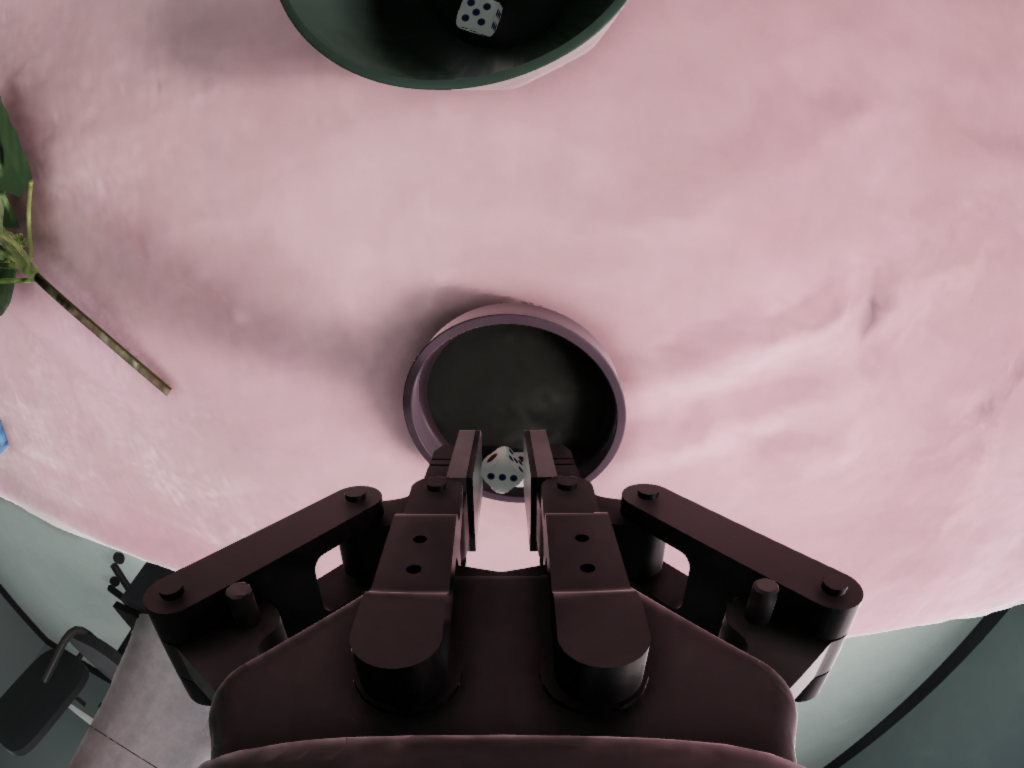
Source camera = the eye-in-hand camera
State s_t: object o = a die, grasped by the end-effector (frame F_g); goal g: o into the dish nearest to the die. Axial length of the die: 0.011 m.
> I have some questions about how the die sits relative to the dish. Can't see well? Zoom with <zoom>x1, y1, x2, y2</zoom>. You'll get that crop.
<zoom>320, 240, 670, 590</zoom>
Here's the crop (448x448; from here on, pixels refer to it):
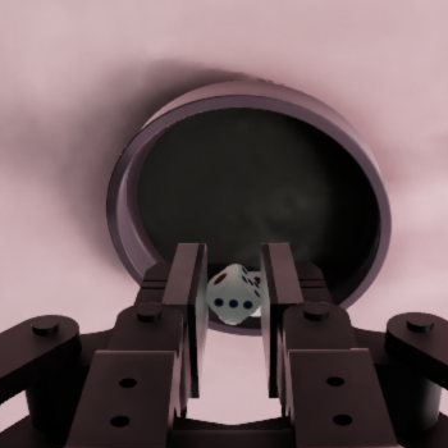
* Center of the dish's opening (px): (245, 231)
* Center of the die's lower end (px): (234, 285)
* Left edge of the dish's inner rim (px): (116, 203)
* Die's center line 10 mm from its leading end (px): (233, 302)
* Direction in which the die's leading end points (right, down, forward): [0.00, -0.27, 0.96]
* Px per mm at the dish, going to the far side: 2.9
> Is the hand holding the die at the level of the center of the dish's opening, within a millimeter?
No
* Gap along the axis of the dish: 23.8 mm
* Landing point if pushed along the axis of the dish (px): (245, 233)
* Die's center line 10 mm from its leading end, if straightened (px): (228, 310)
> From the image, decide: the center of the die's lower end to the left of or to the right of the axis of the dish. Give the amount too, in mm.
Left, 0.1 mm
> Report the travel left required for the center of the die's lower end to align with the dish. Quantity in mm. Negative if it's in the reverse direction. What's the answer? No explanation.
-0.1
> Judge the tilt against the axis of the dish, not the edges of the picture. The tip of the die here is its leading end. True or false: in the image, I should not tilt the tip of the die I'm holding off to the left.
True
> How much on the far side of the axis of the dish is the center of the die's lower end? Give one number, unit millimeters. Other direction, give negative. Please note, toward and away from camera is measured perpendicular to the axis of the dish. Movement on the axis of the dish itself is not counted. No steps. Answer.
0.8
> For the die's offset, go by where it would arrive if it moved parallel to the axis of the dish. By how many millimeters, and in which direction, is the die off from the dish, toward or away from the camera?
0.8 mm away from the camera
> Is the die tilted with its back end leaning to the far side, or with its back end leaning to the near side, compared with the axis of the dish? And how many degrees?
Near side, 15.5 degrees
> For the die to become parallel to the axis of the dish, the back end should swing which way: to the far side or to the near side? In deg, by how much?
Far side, 15.5 degrees
